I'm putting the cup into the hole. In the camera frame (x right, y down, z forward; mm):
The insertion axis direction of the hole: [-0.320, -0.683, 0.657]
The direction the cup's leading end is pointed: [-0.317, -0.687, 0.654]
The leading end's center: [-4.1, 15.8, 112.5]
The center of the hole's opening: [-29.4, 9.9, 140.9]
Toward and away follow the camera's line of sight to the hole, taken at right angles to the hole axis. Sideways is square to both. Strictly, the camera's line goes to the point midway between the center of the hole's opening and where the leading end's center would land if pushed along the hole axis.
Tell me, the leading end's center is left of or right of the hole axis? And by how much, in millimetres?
18 mm right
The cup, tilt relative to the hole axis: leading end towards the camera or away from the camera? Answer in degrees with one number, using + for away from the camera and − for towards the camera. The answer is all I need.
0
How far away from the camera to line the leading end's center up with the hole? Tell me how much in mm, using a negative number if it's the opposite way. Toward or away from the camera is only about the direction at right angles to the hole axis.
+15
